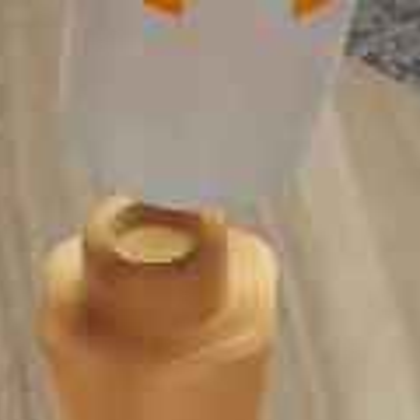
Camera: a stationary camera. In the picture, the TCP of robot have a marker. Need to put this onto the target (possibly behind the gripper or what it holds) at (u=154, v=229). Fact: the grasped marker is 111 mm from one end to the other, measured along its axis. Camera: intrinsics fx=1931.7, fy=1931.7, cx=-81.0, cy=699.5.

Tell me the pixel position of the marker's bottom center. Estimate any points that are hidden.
[188, 112]
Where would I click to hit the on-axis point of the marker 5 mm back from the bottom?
[199, 57]
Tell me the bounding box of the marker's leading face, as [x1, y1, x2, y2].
[59, 16, 319, 214]
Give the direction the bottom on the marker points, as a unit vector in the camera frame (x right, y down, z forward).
[-0.01, 0.44, 0.90]
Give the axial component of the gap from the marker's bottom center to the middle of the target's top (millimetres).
12.5 mm
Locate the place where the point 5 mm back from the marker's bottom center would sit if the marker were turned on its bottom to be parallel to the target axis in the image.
[188, 49]
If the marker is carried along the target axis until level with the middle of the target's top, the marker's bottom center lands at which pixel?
[190, 253]
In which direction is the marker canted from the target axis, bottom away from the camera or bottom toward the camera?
away
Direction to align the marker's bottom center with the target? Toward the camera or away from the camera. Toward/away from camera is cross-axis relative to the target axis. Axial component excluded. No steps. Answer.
away
